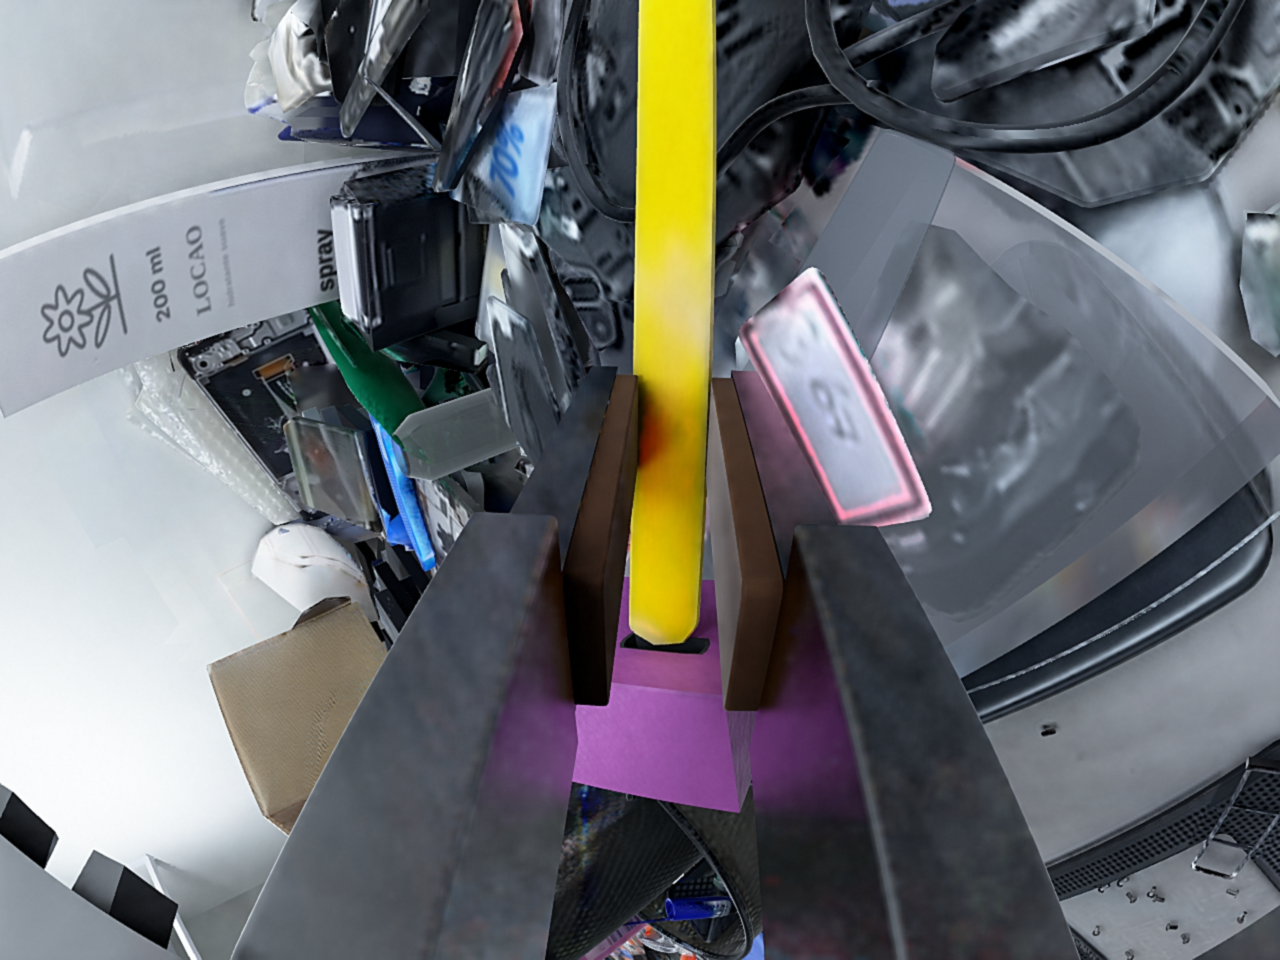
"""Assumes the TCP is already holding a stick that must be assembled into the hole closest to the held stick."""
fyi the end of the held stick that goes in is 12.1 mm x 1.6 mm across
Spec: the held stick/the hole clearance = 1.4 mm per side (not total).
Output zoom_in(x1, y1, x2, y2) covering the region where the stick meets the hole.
zoom_in(520, 380, 870, 730)
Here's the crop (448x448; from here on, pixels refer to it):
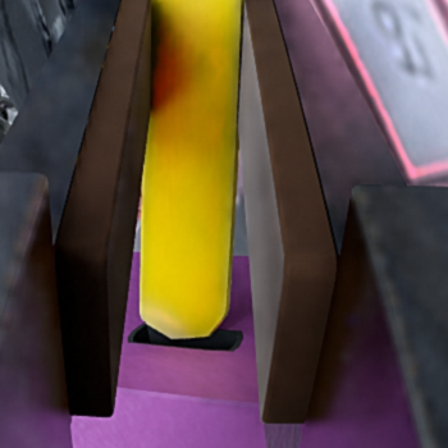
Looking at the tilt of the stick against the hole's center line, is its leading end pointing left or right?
left
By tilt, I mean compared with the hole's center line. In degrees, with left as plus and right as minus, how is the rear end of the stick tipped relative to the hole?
-10°
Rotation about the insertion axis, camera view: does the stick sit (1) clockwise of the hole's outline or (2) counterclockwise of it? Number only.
2
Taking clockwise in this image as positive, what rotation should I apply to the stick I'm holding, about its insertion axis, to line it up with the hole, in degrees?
+8°
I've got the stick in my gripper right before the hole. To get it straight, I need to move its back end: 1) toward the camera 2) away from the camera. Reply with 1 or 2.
2
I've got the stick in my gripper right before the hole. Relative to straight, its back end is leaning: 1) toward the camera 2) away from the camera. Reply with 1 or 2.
1
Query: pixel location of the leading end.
[180, 339]
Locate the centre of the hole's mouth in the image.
[184, 337]
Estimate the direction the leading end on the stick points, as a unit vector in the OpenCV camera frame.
[-0.01, 0.91, 0.40]
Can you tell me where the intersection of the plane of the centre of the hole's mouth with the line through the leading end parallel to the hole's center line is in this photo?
[180, 338]
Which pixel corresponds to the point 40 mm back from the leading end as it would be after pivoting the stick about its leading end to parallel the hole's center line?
[122, 56]
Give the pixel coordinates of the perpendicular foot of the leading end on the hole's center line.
[184, 338]
